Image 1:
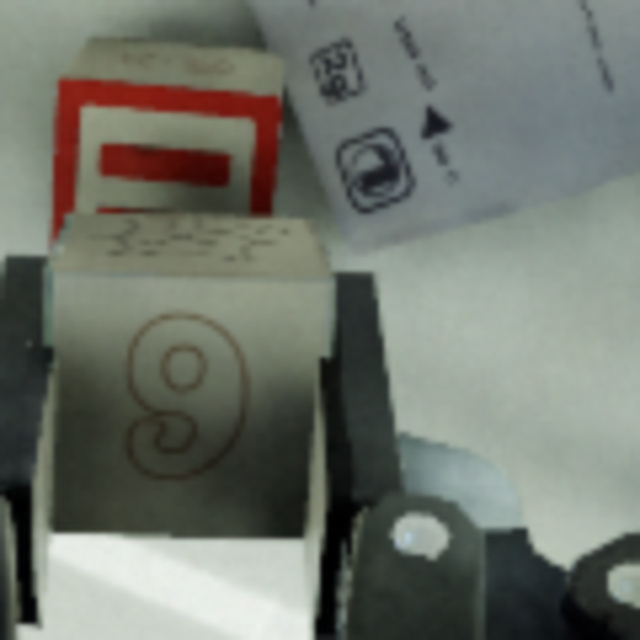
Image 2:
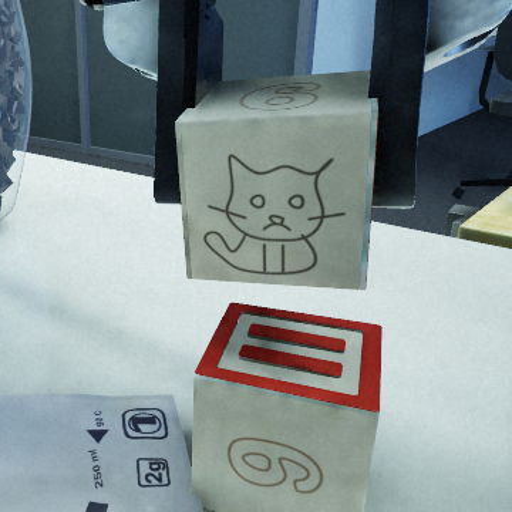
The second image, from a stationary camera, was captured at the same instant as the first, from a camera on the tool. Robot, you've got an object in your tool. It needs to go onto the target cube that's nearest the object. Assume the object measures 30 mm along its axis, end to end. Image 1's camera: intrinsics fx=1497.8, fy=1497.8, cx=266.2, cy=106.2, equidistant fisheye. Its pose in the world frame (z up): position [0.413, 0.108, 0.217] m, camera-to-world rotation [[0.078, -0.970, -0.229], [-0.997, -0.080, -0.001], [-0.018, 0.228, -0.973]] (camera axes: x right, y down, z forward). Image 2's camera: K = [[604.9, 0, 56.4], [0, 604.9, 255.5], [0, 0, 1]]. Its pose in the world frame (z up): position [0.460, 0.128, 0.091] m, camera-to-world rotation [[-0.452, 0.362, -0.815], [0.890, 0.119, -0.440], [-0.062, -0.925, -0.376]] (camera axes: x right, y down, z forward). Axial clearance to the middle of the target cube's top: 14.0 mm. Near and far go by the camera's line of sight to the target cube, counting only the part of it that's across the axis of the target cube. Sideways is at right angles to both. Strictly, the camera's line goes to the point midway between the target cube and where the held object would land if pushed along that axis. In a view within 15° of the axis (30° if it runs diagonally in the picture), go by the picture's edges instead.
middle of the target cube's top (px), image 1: [162, 197]
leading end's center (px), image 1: [186, 331]
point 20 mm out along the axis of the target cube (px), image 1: [147, 246]
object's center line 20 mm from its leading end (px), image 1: [186, 381]
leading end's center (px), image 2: [280, 248]
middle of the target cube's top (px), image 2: [292, 346]
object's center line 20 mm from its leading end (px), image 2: [280, 149]
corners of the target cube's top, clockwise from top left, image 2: [229, 300], [383, 323], [381, 411], [191, 372]
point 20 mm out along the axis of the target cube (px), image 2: [302, 244]
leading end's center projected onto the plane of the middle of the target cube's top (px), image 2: [275, 312]
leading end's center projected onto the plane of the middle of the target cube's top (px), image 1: [194, 291]
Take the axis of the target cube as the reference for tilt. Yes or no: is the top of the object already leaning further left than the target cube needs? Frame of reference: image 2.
yes
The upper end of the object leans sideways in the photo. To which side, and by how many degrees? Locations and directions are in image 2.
Left, 4°
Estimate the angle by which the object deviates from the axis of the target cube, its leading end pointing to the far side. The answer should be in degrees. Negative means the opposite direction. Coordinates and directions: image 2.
6
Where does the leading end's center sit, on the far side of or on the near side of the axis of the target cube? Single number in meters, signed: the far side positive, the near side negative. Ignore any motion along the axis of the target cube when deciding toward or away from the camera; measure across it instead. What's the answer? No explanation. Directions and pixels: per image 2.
0.0131
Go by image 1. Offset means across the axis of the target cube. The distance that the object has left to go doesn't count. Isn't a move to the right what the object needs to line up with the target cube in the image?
No
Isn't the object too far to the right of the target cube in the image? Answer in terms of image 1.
Yes
